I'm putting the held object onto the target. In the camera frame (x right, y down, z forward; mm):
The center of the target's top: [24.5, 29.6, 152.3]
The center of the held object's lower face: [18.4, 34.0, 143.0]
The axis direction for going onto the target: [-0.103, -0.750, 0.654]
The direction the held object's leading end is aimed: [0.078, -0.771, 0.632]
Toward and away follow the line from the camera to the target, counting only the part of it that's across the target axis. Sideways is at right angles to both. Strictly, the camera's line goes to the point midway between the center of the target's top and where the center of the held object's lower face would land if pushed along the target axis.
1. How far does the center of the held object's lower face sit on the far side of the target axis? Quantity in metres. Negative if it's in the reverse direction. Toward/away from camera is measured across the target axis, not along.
-0.0056
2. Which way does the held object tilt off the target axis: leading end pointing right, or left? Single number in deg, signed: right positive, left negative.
10
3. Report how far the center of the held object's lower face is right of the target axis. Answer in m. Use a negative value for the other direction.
-0.0060
